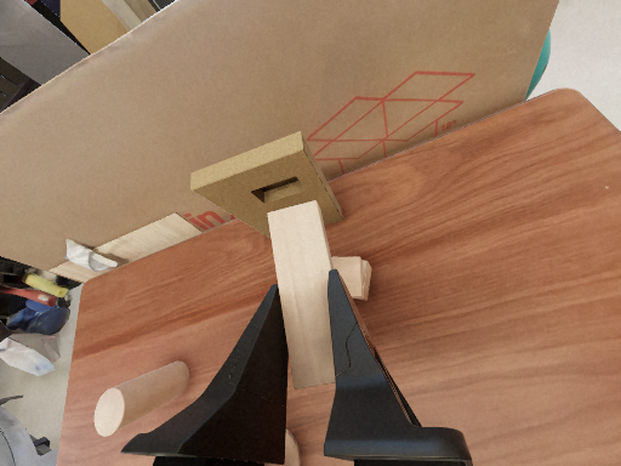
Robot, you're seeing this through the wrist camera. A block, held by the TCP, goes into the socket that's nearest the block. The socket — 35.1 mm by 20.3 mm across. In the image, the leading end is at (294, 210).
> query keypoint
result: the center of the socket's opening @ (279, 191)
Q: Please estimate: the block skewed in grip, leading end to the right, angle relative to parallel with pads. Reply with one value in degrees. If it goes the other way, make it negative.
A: 0

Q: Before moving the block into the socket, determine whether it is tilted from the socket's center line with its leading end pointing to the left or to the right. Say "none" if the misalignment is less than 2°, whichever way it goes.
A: left

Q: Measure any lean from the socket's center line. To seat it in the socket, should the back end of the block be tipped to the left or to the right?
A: left

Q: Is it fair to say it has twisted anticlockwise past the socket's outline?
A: No

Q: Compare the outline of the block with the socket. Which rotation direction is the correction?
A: Counterclockwise

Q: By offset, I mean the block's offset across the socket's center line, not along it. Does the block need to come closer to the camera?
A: No.

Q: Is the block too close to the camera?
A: Yes.

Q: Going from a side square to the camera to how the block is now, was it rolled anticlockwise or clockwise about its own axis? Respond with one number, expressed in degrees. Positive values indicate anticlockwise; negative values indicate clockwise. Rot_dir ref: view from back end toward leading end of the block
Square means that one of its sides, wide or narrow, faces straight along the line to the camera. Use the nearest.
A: 11

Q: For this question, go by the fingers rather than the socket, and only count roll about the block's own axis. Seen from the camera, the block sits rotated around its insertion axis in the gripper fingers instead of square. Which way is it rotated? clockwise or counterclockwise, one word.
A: clockwise

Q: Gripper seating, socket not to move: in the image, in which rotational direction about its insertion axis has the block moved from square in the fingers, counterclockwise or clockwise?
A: Clockwise

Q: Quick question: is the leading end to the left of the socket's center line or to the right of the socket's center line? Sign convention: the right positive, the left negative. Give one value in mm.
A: 8

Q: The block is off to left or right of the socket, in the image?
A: Right

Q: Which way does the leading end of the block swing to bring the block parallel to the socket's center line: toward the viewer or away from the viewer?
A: away

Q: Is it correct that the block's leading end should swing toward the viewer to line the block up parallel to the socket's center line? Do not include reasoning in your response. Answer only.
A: no

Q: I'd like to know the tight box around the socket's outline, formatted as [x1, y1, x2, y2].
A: [250, 176, 306, 203]

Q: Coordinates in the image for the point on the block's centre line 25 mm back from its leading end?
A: (302, 251)

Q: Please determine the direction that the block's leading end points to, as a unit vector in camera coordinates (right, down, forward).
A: [-0.19, -0.94, 0.29]

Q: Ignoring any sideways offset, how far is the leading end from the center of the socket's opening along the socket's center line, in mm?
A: 29 mm

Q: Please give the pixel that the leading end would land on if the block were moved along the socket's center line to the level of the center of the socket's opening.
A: (289, 170)
